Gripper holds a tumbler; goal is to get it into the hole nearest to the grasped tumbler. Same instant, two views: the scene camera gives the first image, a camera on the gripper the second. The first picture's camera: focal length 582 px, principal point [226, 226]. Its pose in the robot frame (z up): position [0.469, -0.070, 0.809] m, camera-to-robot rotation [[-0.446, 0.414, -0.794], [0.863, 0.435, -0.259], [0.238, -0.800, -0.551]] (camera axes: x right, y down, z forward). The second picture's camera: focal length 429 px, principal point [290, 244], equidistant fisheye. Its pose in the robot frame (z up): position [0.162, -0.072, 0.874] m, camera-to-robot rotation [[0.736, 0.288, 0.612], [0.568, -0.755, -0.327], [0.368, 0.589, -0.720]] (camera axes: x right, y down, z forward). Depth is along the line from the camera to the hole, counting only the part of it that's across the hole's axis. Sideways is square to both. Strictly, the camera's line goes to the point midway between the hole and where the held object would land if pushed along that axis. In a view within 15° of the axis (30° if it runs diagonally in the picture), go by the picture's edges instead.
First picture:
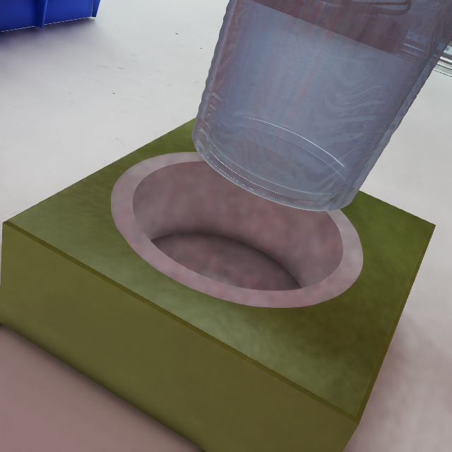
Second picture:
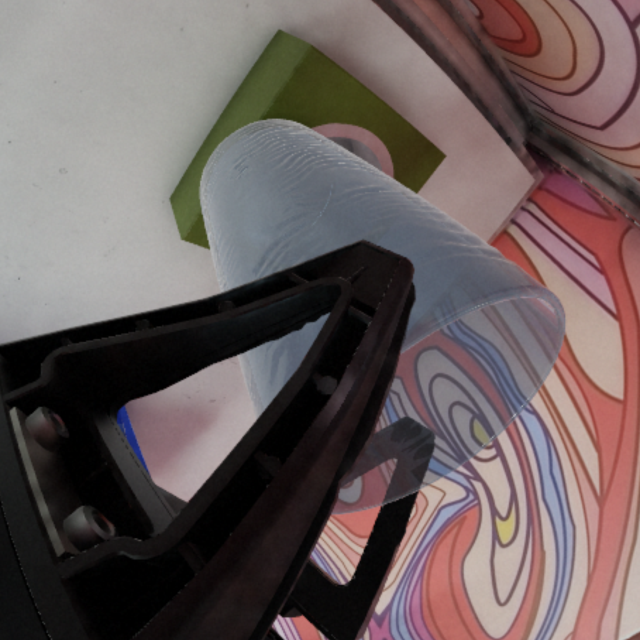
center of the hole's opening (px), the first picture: [240, 217]
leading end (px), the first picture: [272, 164]
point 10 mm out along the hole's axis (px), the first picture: [247, 193]
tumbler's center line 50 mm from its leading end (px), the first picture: [326, 41]
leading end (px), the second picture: [269, 186]
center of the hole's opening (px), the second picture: [323, 200]
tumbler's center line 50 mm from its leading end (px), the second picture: [306, 239]
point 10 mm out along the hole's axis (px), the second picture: [332, 210]
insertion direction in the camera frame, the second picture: [-0.37, -0.59, 0.72]
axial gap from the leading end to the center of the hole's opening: 0.48 cm
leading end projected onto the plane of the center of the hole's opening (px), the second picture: [266, 181]
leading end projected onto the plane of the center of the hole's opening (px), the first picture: [269, 174]
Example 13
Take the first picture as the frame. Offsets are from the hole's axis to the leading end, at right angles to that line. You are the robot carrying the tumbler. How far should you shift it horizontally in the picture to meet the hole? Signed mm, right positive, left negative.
-5.4 mm
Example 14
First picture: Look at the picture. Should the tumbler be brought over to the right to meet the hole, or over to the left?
left
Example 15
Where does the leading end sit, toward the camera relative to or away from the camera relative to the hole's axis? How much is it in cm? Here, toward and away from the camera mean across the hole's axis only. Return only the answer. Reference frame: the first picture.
away, 3.65 cm
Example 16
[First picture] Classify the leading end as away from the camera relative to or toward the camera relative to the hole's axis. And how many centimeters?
away, 3.65 cm
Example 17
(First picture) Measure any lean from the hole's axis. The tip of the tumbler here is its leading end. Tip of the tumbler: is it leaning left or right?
Left.
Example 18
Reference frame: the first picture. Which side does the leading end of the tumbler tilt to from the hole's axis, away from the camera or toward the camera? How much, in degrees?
toward, 5 deg
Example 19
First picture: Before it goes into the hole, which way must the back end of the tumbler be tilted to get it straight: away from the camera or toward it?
The back end must be tilted 5° toward the camera.
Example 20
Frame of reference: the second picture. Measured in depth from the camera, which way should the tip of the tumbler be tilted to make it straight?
Toward the camera
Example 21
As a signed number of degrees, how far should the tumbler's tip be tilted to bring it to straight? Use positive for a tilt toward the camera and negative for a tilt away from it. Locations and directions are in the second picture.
+7°
